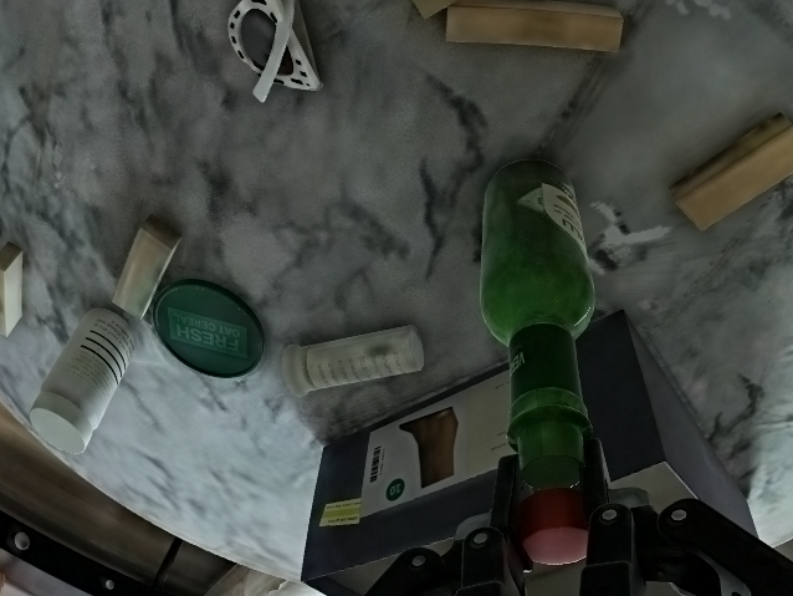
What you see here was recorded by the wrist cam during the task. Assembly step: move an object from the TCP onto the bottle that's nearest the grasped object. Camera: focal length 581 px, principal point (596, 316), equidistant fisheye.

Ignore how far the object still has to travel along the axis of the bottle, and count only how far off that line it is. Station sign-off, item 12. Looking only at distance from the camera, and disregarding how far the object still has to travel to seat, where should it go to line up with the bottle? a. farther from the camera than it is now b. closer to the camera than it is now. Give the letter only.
b
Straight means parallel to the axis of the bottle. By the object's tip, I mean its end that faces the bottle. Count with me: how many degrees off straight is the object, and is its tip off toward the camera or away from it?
5 degrees, away from the camera.
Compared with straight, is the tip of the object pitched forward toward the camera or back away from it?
The tip is pitched back away from the camera.
